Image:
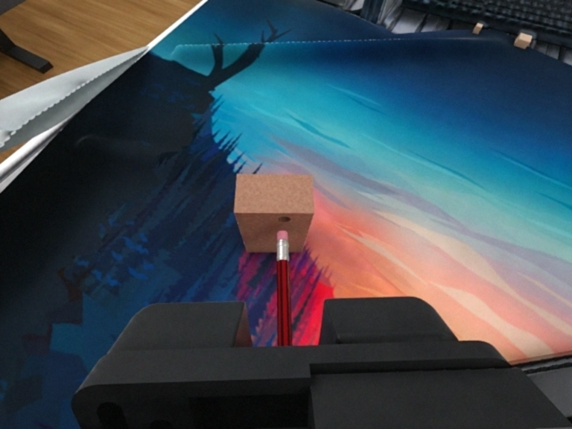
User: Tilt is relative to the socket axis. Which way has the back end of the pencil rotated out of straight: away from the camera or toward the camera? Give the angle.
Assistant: Toward the camera, 7°

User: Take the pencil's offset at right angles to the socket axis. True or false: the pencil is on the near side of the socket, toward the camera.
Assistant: False

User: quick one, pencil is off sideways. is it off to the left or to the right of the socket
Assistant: to the left

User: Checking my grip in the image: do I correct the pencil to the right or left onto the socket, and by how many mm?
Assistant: Right, 1.3 mm
